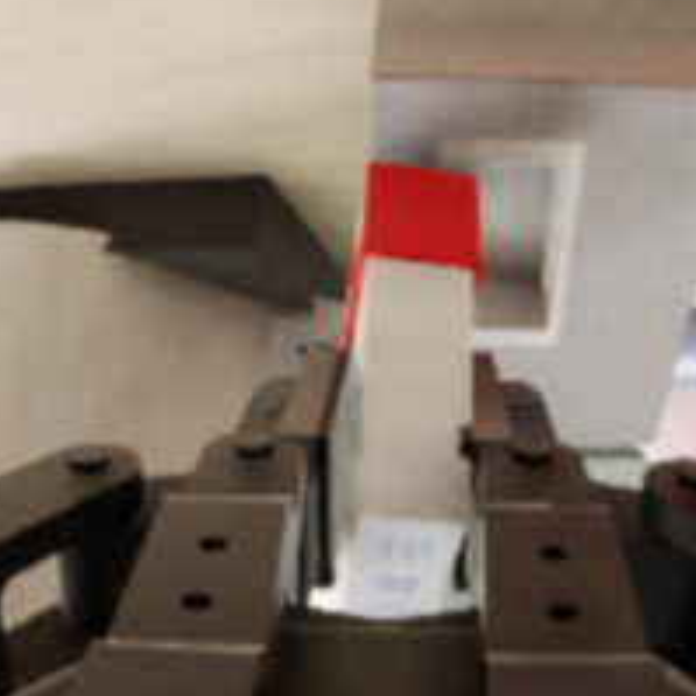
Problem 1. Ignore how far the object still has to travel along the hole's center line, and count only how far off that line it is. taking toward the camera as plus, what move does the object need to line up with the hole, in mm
-3.9 mm
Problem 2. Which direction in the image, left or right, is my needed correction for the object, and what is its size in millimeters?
Right, 17.1 mm
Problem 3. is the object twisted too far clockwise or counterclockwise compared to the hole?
clockwise
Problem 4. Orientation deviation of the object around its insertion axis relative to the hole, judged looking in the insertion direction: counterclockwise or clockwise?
clockwise
